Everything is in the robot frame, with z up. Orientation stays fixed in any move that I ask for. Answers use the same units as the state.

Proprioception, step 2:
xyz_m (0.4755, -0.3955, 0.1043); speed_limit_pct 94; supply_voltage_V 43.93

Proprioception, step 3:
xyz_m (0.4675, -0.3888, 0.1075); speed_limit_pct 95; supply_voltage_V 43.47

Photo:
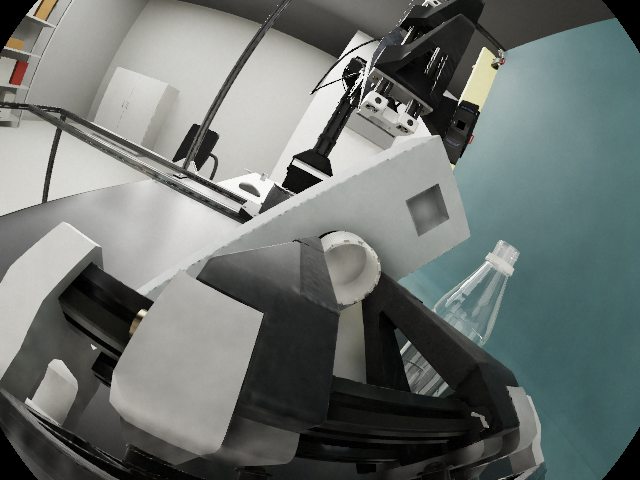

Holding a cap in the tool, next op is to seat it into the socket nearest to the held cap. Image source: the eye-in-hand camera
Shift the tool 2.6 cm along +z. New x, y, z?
(0.4675, -0.3888, 0.1335)

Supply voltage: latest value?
43.47 V

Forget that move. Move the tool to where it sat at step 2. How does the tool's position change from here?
(0.0080, -0.0067, -0.0032)
